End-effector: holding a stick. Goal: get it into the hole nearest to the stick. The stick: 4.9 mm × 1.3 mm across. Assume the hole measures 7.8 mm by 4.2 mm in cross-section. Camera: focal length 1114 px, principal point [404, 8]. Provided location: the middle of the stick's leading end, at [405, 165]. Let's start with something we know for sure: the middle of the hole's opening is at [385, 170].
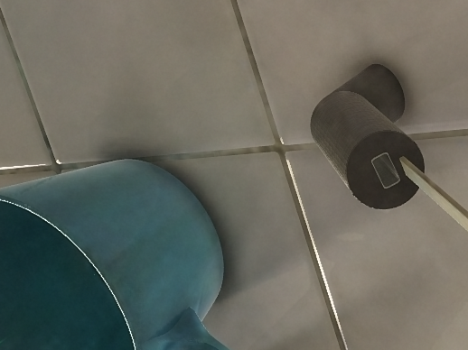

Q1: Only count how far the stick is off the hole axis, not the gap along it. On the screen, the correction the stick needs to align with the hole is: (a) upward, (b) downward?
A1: (b) downward
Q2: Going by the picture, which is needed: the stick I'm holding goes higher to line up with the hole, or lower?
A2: lower
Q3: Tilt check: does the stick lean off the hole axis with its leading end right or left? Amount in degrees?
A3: left, 4°
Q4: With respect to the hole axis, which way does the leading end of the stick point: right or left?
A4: left
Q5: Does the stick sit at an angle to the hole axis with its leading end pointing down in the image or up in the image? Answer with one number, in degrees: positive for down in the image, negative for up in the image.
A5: -2
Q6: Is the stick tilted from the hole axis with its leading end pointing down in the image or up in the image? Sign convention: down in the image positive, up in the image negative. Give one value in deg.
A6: -2
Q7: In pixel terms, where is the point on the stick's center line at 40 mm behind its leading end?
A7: [460, 215]
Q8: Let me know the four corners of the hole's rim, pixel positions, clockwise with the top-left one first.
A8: [371, 160], [386, 152], [400, 180], [385, 188]
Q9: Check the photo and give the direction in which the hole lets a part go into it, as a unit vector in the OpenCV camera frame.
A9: [-0.23, -0.09, 0.97]
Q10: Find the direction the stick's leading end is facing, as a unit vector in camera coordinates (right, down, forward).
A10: [-0.29, -0.12, 0.95]
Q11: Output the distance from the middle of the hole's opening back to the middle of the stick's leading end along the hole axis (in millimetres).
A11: 7 mm
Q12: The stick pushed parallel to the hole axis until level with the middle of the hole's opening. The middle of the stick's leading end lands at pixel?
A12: [398, 159]
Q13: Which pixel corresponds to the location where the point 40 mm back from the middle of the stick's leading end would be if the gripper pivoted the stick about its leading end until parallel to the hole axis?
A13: [449, 209]
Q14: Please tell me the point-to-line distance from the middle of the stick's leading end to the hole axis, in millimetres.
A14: 4 mm
